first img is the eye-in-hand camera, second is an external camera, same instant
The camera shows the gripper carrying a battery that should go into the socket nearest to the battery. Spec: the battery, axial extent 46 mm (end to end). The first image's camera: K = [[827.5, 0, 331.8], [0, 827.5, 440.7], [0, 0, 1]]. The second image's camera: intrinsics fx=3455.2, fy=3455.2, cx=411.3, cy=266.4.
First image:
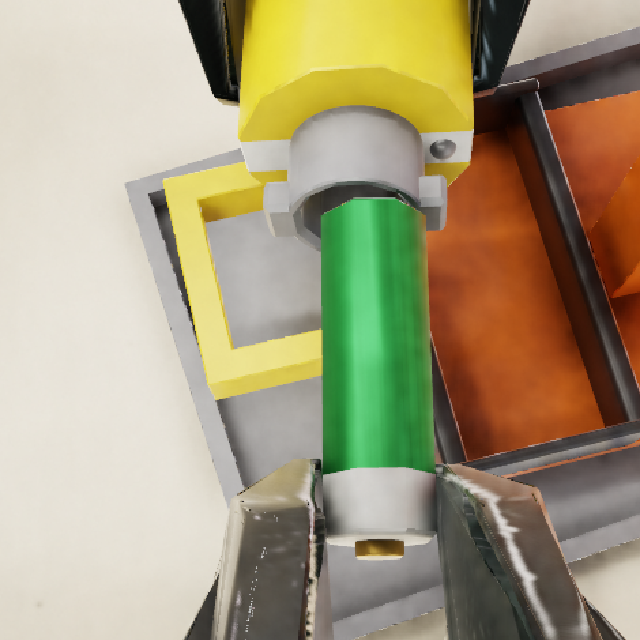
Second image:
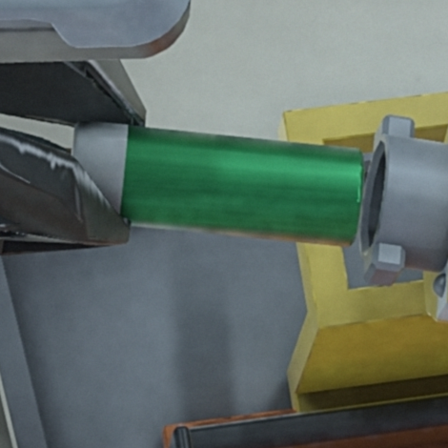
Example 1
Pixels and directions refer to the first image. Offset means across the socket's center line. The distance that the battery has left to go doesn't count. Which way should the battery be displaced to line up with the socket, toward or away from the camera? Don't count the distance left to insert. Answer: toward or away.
away
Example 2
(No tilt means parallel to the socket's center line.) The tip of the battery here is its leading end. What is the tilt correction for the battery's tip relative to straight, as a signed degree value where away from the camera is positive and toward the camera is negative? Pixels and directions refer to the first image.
+5°
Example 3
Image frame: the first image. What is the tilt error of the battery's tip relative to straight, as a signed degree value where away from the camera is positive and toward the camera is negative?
-5°
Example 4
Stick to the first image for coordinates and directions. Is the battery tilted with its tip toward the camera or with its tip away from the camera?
It's tilted 5° with its tip toward the camera.
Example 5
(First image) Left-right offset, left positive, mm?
-2 mm
